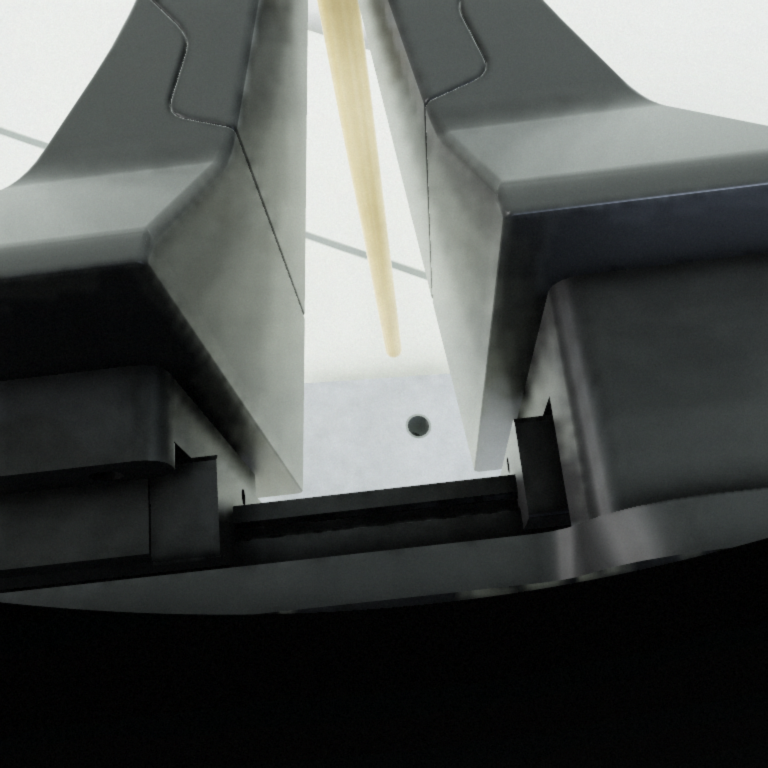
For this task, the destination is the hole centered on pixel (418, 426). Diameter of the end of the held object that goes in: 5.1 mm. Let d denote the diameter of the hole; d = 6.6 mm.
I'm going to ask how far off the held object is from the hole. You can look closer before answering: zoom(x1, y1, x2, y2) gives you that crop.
zoom(290, 270, 490, 470)
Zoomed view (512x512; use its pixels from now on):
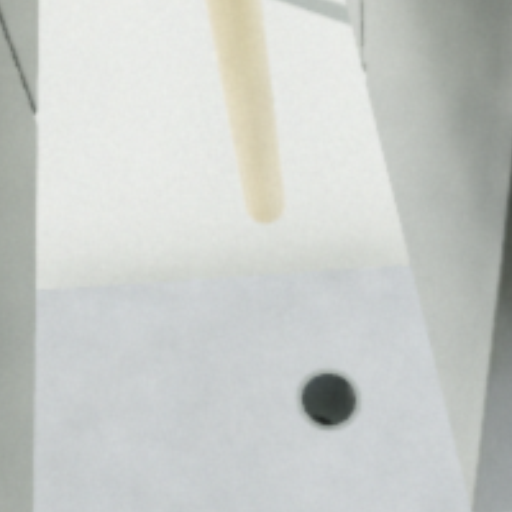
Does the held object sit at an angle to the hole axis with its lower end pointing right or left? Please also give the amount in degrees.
right, 6 deg
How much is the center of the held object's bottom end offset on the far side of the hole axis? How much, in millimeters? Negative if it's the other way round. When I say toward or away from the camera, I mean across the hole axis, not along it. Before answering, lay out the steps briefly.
Lower end at [265, 206], hole at [328, 399]
Gap along the axis ≈ 10.4 mm
Pushed straight in, it lands at [258, 238]
Its miss has a component of 136.0 px to the far side
Scale that way ≈ 7.66 px/mm
Offset = 136.0 / 7.66 = 17.8 mm
Answer: 17.8
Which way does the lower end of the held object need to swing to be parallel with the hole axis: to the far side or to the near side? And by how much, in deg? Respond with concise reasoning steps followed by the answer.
Lower end at [265, 206]
50 mm back along its center line: [241, 50]
If it were straight, that would be at [308, 13]
The difference has a component of 51.3 px to the near side
At about 9.0 px/mm, that's 51.3 / 9.0 = 5.7 mm
Its tail end leans asin(5.7 / 50) = 7° that way, so its lower end points to the far side
Answer: near side, 7 deg
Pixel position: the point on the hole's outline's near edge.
[322, 424]
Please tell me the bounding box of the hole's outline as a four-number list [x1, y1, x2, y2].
[301, 373, 356, 425]
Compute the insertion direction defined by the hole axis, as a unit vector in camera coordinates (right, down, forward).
[-0.07, 0.35, 0.93]
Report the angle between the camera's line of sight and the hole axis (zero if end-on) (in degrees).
19 deg
